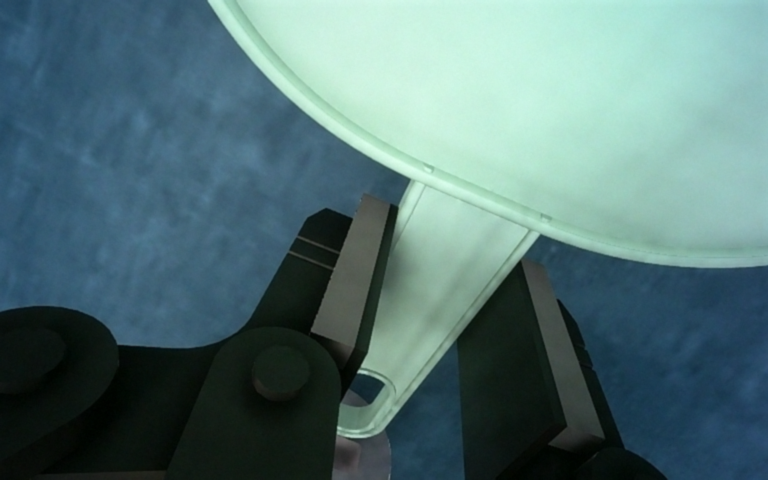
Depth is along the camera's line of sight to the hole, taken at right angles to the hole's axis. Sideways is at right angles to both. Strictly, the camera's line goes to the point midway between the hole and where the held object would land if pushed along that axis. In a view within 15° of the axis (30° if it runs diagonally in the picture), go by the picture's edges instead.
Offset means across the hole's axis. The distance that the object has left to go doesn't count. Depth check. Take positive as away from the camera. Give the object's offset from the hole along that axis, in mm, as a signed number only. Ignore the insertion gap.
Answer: +3.4

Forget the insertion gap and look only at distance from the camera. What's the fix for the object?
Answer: Move it toward the camera.
